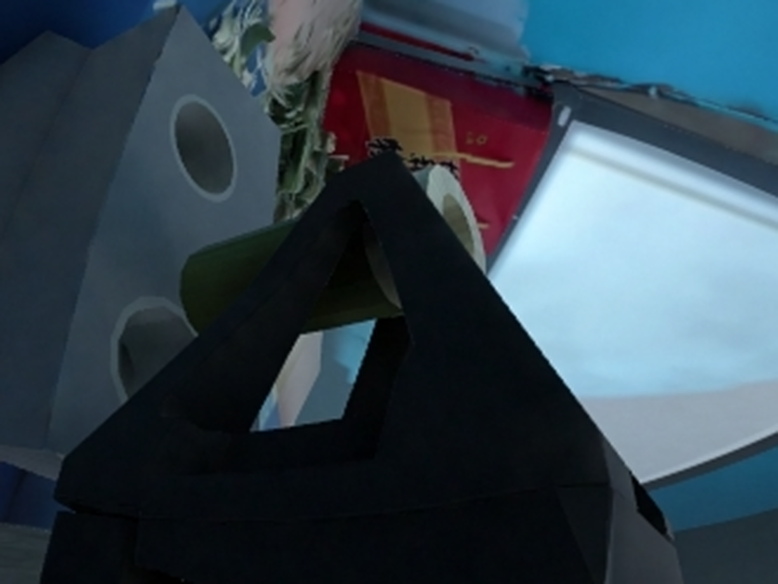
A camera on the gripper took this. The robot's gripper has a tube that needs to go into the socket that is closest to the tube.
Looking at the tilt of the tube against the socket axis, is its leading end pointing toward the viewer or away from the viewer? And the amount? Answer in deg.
8° away
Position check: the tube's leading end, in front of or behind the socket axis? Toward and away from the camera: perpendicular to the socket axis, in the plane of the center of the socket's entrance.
behind
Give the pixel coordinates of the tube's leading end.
x=218, y=297
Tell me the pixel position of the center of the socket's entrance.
x=164, y=367
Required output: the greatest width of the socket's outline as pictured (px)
126
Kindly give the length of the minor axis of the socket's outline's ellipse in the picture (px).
84
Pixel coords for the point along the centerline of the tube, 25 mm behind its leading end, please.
x=297, y=277
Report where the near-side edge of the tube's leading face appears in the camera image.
x=180, y=301
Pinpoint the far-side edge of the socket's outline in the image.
x=202, y=358
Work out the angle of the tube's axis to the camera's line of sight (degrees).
46
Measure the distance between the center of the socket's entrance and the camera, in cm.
14.4 cm
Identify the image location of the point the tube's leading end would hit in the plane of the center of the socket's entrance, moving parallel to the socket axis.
x=174, y=306
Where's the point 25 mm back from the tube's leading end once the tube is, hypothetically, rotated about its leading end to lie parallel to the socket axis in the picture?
x=305, y=277
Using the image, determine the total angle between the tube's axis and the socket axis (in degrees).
8
